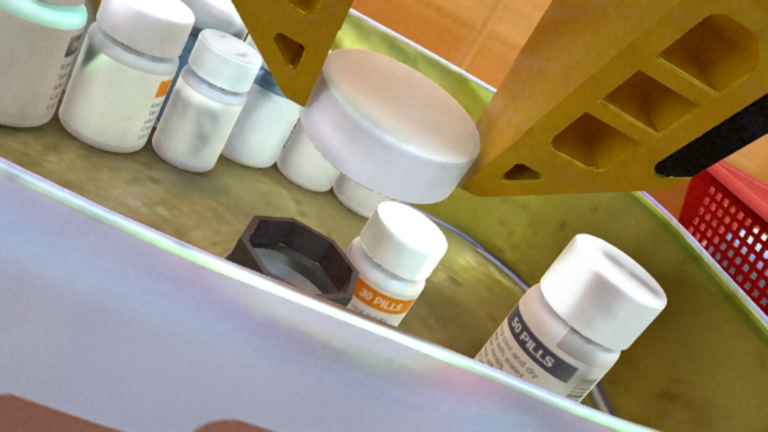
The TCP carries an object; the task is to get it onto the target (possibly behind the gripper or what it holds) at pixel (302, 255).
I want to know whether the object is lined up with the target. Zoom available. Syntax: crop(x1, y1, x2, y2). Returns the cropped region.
crop(170, 30, 550, 410)
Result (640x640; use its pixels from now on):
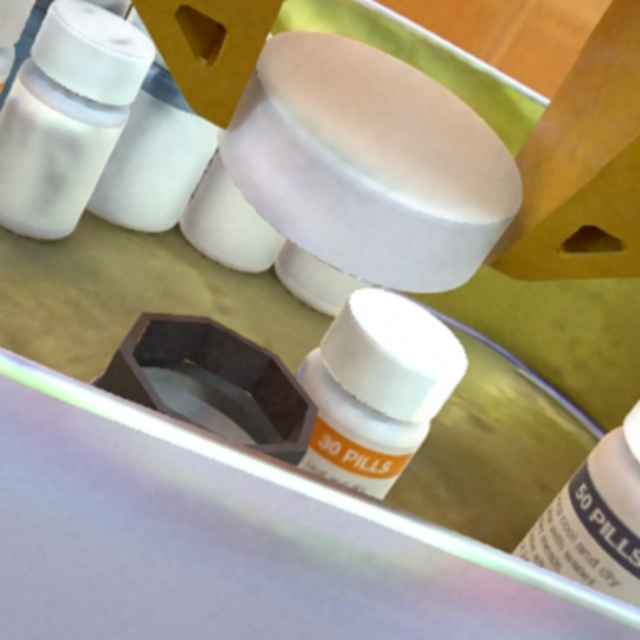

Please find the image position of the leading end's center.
(350, 193)

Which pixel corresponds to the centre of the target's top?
(222, 379)

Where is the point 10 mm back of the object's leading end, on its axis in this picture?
(393, 123)

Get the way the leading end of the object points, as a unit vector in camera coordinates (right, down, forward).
[-0.47, 0.70, 0.53]

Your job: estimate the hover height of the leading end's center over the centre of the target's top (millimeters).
29.9 mm

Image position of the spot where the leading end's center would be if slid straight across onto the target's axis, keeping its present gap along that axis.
(339, 182)

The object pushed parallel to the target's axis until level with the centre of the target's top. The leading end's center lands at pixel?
(232, 391)

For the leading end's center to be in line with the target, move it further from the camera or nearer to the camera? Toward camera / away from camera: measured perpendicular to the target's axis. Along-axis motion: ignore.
further

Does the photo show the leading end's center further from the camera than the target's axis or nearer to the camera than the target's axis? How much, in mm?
nearer, 1.3 mm

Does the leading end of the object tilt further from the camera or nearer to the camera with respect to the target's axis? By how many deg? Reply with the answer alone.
further, 8.9°
